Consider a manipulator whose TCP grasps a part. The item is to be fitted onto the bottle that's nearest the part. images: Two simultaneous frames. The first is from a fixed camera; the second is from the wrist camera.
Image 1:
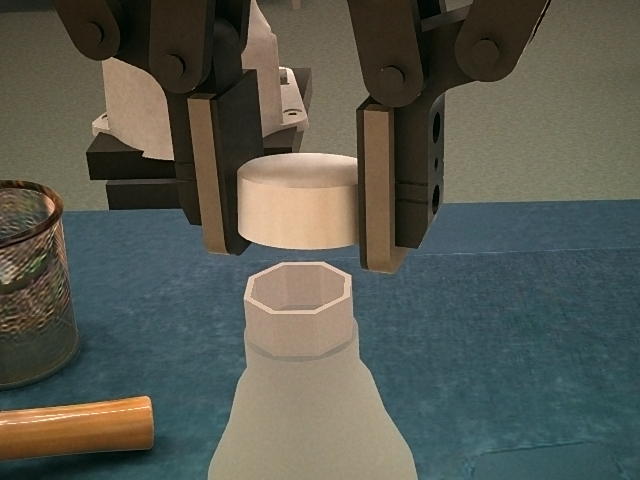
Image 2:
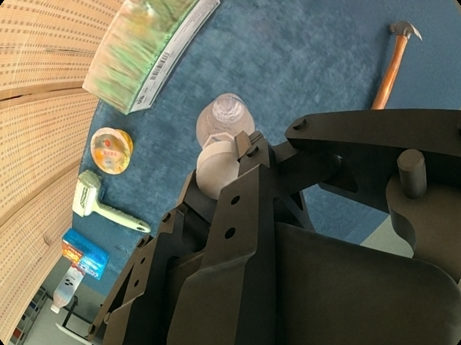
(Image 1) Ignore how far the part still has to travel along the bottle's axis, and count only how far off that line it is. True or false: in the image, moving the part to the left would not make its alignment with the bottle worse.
True

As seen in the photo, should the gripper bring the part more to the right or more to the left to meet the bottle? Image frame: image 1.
It should bring it more to the left.

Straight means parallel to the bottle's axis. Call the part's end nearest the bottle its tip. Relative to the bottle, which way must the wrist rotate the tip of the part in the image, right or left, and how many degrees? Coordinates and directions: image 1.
Right, 4 degrees

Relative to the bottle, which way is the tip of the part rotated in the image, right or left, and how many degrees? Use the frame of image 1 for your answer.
Left, 4 degrees

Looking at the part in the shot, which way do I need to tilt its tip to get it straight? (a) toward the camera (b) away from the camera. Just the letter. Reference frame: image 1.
b

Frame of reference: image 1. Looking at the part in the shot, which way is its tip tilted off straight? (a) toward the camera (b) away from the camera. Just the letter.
a

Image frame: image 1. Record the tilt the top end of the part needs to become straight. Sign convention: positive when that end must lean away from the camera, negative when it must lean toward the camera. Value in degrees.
-10°

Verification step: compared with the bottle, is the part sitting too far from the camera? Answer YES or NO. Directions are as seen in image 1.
YES

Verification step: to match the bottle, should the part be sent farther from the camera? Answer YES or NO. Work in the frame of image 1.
NO

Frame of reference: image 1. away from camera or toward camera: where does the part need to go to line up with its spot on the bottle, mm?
toward camera, 3.2 mm
